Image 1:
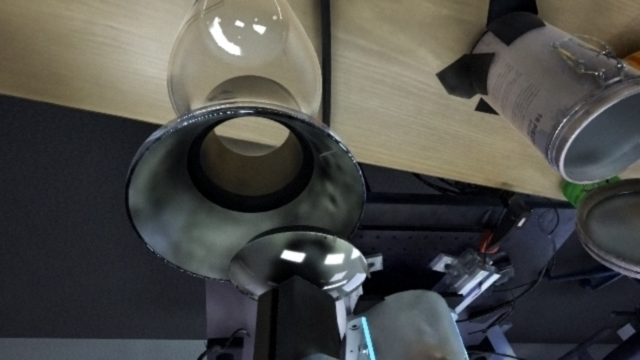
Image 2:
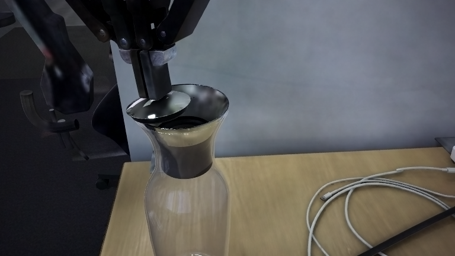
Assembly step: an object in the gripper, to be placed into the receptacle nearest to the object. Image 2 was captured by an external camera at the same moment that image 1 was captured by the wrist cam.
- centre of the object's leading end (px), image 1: [298, 258]
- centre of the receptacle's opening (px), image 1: [251, 213]
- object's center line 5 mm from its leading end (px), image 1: [298, 269]
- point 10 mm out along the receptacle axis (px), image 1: [251, 234]
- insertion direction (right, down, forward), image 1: [-0.16, -0.62, 0.77]
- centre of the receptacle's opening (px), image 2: [181, 104]
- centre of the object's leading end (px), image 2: [160, 112]
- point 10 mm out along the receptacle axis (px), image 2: [180, 94]
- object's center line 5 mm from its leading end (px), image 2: [159, 106]
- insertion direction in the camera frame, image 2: [0.00, 0.84, 0.54]
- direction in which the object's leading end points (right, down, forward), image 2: [0.12, 0.88, 0.46]
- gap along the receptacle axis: 5.4 mm
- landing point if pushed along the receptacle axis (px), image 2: [161, 117]
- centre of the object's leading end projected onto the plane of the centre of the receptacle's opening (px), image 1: [297, 248]

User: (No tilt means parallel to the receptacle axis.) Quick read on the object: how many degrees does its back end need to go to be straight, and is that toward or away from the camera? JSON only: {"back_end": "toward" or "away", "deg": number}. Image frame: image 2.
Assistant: {"back_end": "toward", "deg": 6}

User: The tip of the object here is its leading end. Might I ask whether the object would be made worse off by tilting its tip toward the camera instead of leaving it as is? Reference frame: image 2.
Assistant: Yes

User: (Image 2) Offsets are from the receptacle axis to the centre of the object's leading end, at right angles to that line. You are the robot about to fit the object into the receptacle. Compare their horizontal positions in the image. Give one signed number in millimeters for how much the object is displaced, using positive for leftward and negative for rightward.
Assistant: +17.5 mm

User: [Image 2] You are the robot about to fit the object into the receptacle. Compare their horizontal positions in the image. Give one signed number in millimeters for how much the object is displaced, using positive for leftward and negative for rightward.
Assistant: +17.5 mm

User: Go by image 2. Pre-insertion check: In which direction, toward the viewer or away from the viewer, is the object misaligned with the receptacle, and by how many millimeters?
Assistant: Toward the viewer, 19.9 mm

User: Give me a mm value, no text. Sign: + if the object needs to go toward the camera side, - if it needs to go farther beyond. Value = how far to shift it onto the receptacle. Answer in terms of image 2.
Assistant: -19.9

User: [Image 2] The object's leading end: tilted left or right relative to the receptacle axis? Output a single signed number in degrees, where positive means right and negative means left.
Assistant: 6

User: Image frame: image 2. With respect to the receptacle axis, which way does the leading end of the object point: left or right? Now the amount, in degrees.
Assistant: 6° right

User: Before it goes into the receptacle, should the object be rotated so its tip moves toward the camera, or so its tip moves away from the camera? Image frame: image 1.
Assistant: It should be rotated so its tip moves away from the camera.

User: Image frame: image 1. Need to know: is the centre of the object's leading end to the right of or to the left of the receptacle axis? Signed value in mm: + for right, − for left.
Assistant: 15.8

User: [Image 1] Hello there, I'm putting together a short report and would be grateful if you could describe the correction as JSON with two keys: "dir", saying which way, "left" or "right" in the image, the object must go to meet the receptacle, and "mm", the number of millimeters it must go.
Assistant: {"dir": "left", "mm": 15.8}
